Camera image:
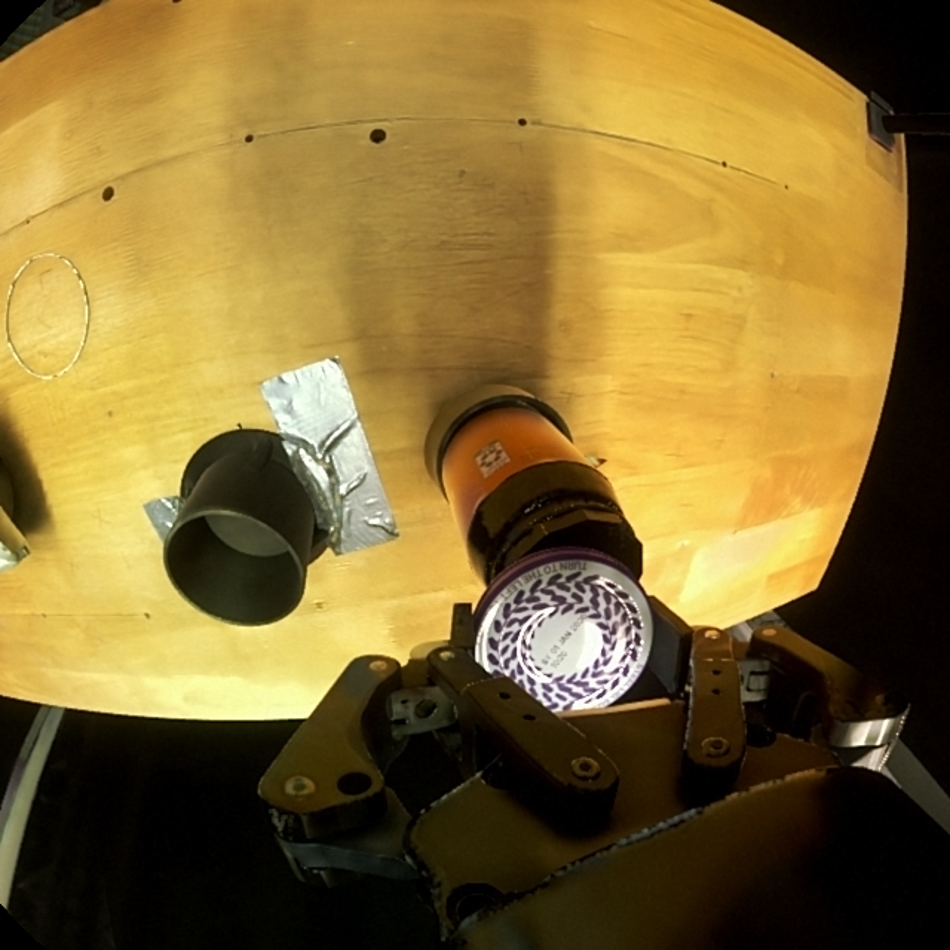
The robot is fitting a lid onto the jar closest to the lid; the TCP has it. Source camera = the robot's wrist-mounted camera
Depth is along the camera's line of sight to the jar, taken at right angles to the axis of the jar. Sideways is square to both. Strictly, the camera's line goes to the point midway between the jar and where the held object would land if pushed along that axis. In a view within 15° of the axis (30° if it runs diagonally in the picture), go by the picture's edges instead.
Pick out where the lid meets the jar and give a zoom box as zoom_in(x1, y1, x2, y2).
zoom_in(450, 380, 850, 780)
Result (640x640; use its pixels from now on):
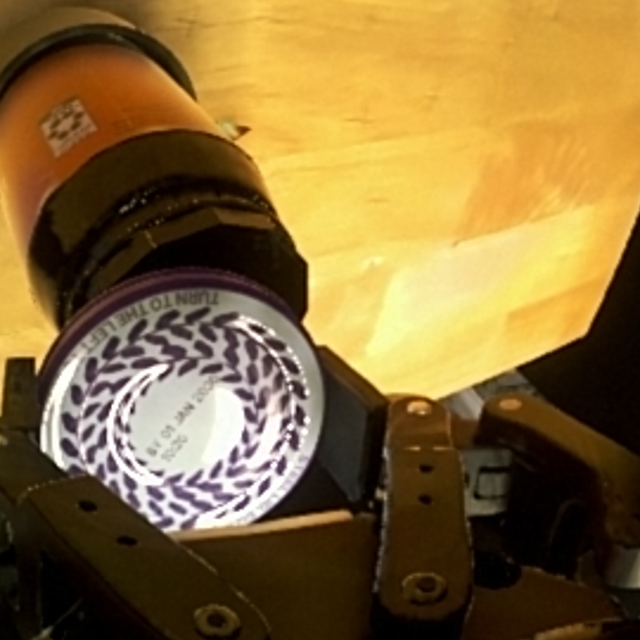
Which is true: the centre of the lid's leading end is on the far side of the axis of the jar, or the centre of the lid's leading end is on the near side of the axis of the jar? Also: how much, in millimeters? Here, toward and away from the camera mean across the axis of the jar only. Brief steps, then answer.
Leading end at (179, 410), jar at (202, 330)
Gap along the axis ≈ 15.9 mm
Pushed straight on, it lands at (156, 363)
Its miss has a component of 7.1 px to the far side
Scale that way ≈ 2.76 px/mm
Offset = 7.1 / 2.76 = 2.6 mm
Final answer: 2.6 mm to the far side
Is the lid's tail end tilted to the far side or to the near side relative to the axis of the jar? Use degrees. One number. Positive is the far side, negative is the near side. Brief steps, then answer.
If it were straight, the lid would be seen about 53° from end-on
It's seen about 28° from end-on
Its tail end leans 53 - 28 = 25° to the near side, so its leading end points to the far side
Final answer: -25
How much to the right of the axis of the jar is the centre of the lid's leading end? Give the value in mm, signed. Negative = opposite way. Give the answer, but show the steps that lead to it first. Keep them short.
Leading end at (179, 410), jar at (202, 330)
Gap along the axis ≈ 15.9 mm
Pushed straight on, it lands at (156, 363)
Its miss has a component of 56.1 px left
Scale that way ≈ 4.22 px/mm
Offset = 56.1 / 4.22 = 13.3 mm
Final answer: -13.3
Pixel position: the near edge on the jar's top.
(159, 243)
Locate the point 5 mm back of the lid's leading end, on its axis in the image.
(183, 419)
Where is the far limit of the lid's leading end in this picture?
(236, 510)
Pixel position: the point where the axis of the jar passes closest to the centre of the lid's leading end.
(228, 375)
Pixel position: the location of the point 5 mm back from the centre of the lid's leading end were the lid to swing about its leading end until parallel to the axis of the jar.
(187, 426)
